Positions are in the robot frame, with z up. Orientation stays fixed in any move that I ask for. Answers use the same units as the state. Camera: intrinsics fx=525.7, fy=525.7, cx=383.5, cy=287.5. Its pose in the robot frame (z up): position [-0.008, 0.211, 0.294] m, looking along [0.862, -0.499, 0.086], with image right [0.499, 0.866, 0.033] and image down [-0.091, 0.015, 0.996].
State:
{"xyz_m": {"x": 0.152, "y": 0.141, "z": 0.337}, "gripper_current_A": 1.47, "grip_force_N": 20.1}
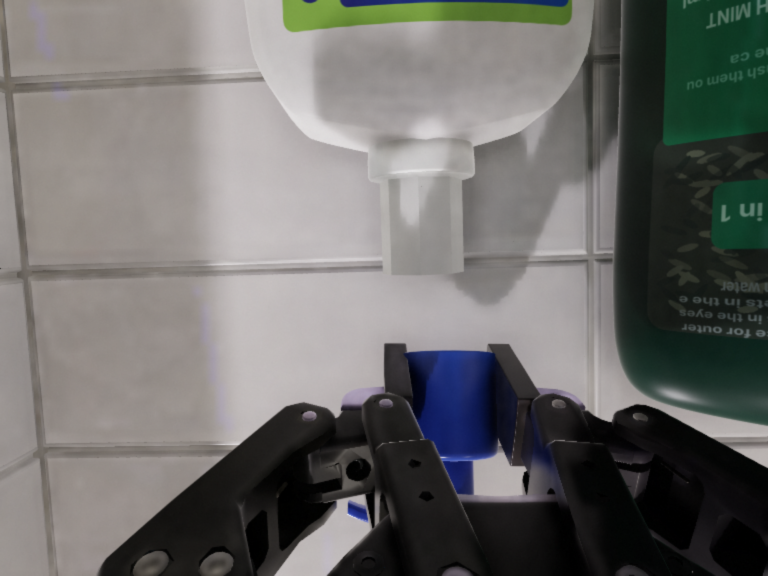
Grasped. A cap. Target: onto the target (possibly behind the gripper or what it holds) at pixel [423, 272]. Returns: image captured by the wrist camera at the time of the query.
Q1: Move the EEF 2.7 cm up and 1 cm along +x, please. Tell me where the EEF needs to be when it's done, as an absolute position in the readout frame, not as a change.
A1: {"x": 0.162, "y": 0.141, "z": 0.364}
